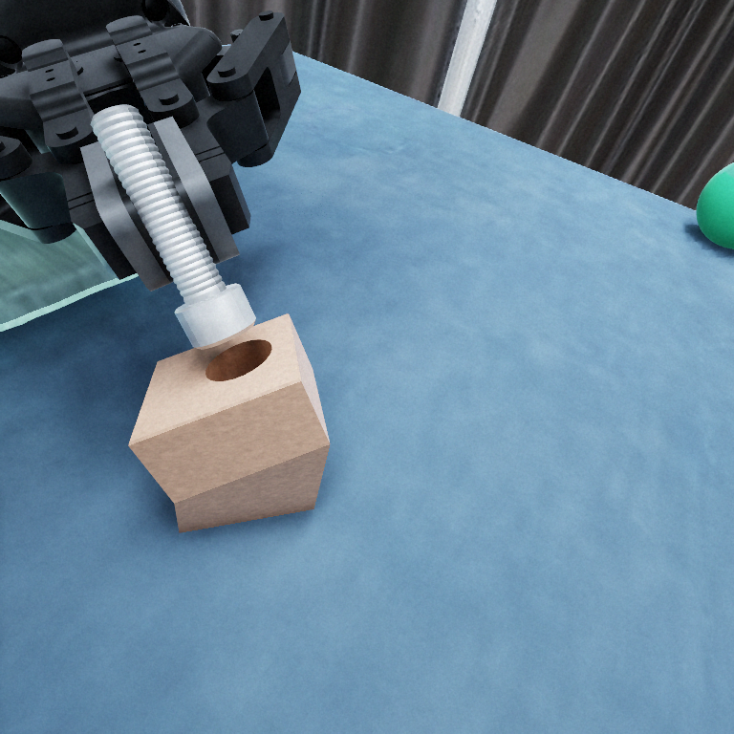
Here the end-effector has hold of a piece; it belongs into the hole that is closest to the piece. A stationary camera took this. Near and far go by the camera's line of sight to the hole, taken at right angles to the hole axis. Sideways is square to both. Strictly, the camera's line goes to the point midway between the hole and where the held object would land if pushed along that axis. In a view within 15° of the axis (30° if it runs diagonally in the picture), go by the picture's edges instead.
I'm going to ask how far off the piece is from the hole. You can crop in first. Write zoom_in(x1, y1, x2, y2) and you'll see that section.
zoom_in(30, 70, 380, 420)
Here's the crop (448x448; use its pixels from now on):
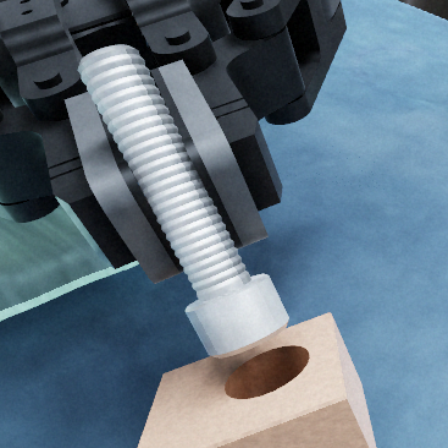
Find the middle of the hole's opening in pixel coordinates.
[267, 370]
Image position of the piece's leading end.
[251, 340]
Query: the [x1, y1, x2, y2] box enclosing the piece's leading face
[211, 321, 291, 360]
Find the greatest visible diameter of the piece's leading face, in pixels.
88 px
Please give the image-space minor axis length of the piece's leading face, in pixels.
16 px
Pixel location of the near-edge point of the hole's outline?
[277, 389]
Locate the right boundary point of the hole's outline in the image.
[308, 350]
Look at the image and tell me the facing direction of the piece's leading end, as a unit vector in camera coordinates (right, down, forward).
[0.35, 0.87, 0.36]
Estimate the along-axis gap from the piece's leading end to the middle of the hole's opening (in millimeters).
6.1 mm
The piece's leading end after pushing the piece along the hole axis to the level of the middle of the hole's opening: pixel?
[265, 366]
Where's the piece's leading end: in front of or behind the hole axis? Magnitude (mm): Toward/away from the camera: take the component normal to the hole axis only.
Behind, 1.9 mm
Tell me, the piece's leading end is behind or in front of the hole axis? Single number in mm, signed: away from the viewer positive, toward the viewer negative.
1.9
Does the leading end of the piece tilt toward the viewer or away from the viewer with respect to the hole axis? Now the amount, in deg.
Toward, 11.9°
